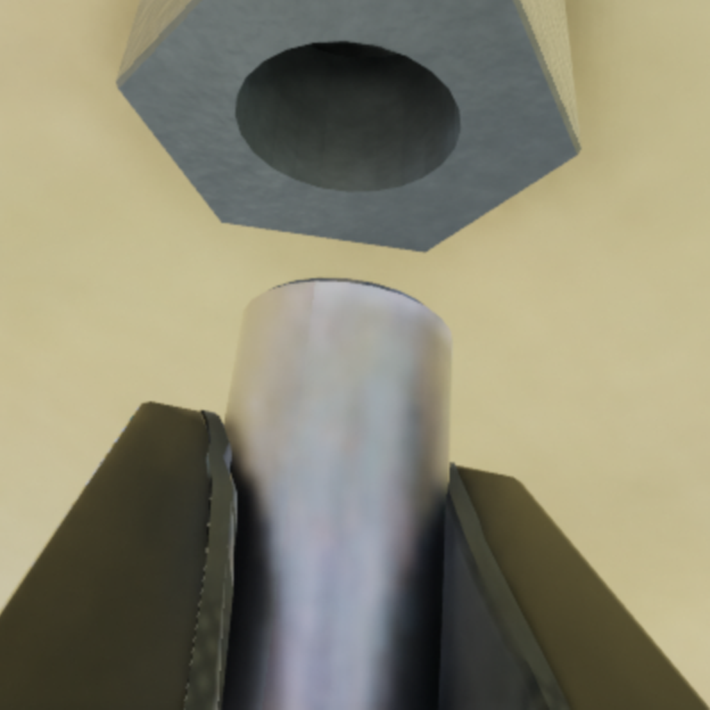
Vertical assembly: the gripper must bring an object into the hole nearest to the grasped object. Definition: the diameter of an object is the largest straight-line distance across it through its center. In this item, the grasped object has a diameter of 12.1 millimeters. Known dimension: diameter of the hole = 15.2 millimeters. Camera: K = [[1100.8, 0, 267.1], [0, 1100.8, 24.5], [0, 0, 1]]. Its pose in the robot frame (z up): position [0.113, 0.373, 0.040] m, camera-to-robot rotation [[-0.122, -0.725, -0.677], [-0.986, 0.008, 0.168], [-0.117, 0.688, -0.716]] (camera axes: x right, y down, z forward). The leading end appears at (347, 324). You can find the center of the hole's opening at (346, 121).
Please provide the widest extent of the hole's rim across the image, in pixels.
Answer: 227
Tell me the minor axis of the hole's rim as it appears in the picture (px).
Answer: 149
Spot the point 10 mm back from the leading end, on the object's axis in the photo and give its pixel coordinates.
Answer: (329, 503)
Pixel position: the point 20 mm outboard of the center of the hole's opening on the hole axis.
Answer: (322, 398)
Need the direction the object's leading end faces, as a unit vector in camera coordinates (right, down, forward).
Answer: [0.14, -0.74, 0.66]
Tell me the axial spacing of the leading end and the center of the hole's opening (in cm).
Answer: 1.54
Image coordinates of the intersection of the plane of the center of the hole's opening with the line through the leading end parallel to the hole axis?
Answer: (361, 123)
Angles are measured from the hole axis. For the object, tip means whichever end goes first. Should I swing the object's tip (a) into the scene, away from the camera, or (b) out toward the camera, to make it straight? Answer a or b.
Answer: a
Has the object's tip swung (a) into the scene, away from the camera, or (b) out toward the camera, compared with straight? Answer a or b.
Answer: b
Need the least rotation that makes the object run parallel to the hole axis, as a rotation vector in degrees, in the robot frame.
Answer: [2, 4, 0]
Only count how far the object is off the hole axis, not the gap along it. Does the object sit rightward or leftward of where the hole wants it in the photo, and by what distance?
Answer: Rightward, 1.0 mm
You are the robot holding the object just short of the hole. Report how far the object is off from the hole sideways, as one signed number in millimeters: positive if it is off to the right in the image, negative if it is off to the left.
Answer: +1.0 mm
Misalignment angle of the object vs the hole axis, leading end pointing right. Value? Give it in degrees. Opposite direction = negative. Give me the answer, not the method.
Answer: +1
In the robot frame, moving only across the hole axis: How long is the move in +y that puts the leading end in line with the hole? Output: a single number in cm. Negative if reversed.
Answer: +0.10
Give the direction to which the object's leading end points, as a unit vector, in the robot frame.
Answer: [0.07, -0.03, -1.00]
